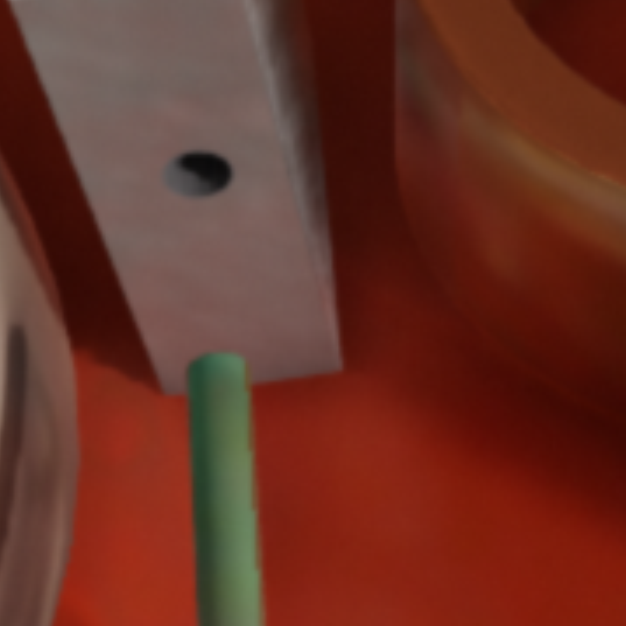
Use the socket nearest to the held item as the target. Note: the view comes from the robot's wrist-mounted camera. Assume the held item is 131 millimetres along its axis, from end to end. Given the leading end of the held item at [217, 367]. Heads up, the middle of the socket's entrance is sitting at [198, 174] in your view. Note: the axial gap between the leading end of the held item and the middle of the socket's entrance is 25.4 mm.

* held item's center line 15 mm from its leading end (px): [224, 494]
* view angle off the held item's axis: 60°
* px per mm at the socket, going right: 9.1
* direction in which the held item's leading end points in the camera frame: [-0.02, -0.89, 0.45]
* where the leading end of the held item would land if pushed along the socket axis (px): [207, 176]
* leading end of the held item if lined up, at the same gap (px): [208, 365]
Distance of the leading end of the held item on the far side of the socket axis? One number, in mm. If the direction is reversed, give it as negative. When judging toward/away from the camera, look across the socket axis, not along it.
0
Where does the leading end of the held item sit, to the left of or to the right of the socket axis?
right
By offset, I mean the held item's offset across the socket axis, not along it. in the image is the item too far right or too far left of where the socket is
too far right
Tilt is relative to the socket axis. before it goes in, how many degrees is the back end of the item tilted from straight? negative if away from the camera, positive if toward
-4°
